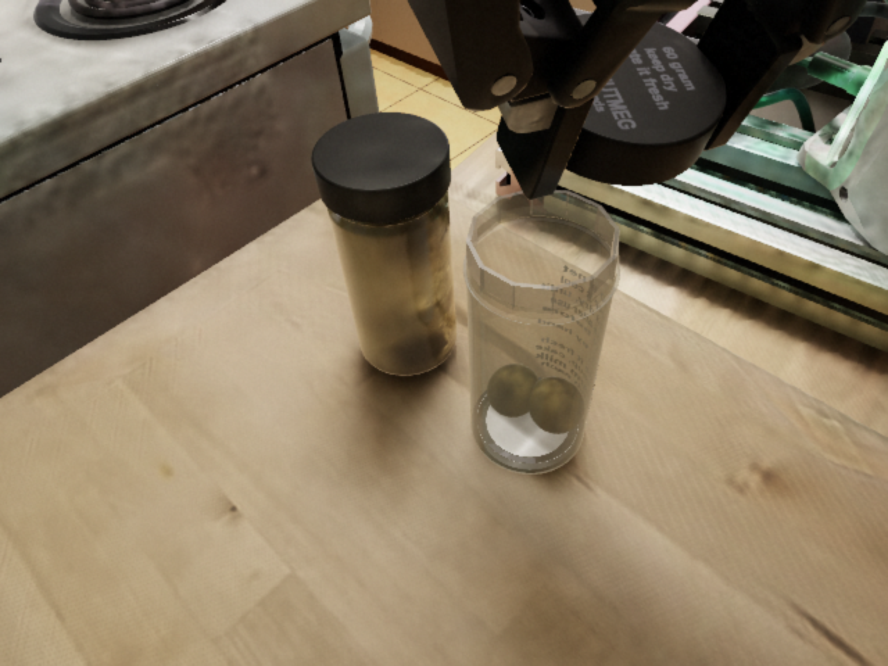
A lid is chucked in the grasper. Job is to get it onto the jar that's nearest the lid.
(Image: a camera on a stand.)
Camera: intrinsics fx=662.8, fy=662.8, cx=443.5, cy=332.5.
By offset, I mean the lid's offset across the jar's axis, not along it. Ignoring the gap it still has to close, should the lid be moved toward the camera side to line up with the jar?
Yes
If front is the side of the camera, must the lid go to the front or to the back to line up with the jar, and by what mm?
To the front, 14.7 mm.
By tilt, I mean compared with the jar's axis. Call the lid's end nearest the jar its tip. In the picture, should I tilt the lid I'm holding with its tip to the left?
No
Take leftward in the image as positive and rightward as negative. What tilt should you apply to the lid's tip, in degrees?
-10°
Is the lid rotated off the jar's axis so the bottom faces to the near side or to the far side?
Far side
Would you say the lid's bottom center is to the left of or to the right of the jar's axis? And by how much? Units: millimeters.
15.1 mm right
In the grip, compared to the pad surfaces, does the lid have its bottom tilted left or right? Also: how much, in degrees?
1° left
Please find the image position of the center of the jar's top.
(542, 235)
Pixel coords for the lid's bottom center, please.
(610, 115)
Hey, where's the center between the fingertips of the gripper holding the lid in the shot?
(609, 149)
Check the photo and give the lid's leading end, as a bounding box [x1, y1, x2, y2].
[516, 53, 704, 186]
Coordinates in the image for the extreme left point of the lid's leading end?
(516, 98)
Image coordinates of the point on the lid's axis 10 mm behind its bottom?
(622, 84)
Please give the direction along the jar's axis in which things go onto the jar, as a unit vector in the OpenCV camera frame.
[0.06, 0.65, 0.76]
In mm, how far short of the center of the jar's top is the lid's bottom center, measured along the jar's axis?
30.6 mm
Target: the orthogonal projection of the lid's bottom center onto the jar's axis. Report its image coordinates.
(548, 144)
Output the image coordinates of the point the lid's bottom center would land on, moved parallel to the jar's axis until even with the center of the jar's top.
(597, 207)
